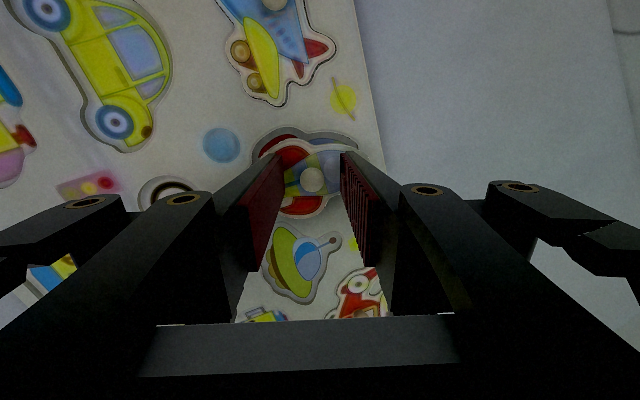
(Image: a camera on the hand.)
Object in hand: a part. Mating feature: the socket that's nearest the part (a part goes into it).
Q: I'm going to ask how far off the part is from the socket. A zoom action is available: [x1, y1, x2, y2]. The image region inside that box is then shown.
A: [180, 60, 400, 280]
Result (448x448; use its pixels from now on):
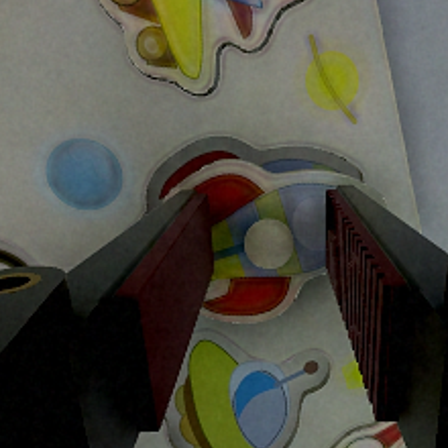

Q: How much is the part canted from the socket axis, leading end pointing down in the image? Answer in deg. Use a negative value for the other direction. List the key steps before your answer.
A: Leading end at (258, 238)
10 mm back along its center line: (257, 247)
If it were straight, that would be at (263, 246)
The difference has a component of 0.8 px down in the image
At about 3.67 px/mm, that's 0.8 / 3.67 = 0.2 mm
Its rear end leans asin(0.2 / 10) = 1° that way, so its leading end points up in the image
Answer: -1

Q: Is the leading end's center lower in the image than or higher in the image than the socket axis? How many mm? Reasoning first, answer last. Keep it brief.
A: Leading end at (258, 238), socket at (245, 216)
Gap along the axis ≈ 6.3 mm
Pushed straight in, it lands at (256, 233)
Its miss has a component of 17.2 px down in the image
Scale that way ≈ 3.34 px/mm
Offset = 17.2 / 3.34 = 5.1 mm
Answer: Lower, 5.1 mm

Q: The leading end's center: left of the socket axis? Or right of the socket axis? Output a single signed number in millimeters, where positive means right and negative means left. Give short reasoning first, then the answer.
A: Leading end at (258, 238), socket at (245, 216)
Gap along the axis ≈ 6.3 mm
Pushed straight in, it lands at (256, 233)
Its miss has a component of 9.9 px right
Scale that way ≈ 3.37 px/mm
Offset = 9.9 / 3.37 = 2.9 mm
Answer: 2.9

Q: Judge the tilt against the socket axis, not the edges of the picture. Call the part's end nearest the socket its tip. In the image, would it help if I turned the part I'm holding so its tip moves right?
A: No

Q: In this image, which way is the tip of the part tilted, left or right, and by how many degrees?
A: Right, 9 degrees
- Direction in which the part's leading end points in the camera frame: [-0.03, -0.34, 0.94]
